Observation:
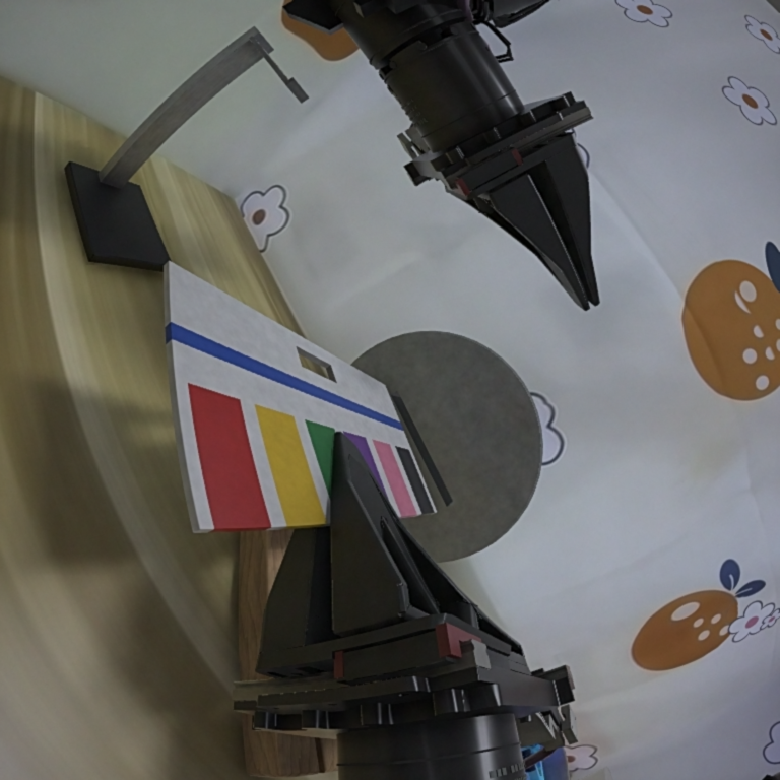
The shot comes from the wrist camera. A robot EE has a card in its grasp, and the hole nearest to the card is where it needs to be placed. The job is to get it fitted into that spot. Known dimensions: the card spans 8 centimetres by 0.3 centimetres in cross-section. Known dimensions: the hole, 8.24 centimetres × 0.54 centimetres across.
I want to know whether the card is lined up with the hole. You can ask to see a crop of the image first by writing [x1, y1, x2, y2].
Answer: [90, 200, 560, 670]
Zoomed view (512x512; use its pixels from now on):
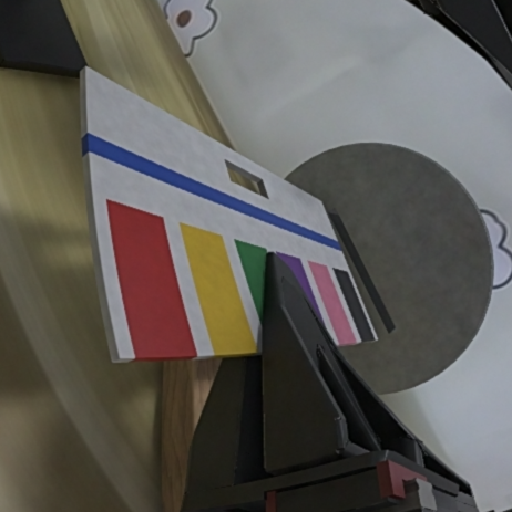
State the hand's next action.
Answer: Swing the card's rear end 6° to the right and 8° toward the bottom of the picture, pivoting on its leading end. Shift the card 1 mm to the left and 2 mm toward the bottom of the picture. Then slide it straight in.
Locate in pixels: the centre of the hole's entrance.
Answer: (361, 270)
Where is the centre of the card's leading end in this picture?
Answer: (346, 268)
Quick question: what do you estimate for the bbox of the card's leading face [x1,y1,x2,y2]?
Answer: [317, 201, 378, 341]
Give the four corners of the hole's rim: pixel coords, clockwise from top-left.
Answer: (327, 211), (335, 207), (397, 330), (389, 334)
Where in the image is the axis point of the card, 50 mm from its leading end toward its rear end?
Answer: (299, 254)
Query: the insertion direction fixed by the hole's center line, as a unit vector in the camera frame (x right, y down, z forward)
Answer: [0.33, 0.10, 0.94]
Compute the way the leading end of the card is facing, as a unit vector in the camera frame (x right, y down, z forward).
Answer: [0.42, 0.24, 0.88]
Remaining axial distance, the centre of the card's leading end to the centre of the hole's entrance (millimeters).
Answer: Can't tell exactly at this size: about 25 to 52 mm. A closer look would help.
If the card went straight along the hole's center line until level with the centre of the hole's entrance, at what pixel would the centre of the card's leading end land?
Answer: (364, 266)
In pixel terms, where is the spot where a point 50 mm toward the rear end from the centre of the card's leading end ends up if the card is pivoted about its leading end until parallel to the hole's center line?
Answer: (309, 272)
